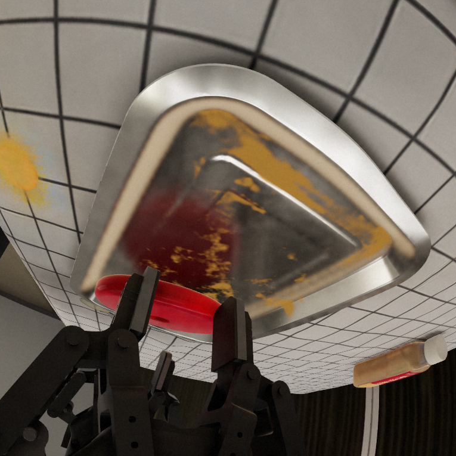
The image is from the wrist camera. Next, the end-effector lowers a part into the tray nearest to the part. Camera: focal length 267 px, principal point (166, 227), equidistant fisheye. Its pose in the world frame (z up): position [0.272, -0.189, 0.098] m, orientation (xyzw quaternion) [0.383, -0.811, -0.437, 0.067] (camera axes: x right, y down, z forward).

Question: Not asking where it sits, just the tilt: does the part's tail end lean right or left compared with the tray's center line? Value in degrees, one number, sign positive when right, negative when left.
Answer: -1

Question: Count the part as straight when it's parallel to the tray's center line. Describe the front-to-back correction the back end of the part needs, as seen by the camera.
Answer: Leaning toward the camera

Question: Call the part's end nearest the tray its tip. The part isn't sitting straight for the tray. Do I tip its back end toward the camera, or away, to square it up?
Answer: Toward

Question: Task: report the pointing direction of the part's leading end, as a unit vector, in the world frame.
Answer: [0.08, -0.12, -0.99]

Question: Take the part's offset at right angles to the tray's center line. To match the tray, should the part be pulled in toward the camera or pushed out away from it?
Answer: Pulled in

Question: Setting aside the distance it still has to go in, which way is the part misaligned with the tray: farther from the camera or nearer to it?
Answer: Farther

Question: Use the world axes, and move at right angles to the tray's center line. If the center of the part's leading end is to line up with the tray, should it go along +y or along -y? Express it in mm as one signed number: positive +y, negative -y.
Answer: -32.3

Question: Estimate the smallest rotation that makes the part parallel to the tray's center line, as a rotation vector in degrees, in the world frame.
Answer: [7, 5, 0]

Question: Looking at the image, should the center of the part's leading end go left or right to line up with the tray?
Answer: right

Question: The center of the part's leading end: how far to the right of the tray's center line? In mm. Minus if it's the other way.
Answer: -32.0

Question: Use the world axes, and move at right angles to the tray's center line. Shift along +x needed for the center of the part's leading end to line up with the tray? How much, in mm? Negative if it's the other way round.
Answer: -13.6

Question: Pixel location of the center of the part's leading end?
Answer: (163, 300)

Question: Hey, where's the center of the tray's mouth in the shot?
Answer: (211, 292)

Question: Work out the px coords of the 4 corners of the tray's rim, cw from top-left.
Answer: (186, 67), (425, 262), (214, 346), (77, 295)

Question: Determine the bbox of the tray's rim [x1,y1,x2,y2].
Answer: [77, 67, 425, 346]

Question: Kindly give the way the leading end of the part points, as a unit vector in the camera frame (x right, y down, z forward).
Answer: [0.25, -0.84, 0.48]

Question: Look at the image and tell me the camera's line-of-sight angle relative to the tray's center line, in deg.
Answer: 64°

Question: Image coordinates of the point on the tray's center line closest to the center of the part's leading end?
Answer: (209, 301)
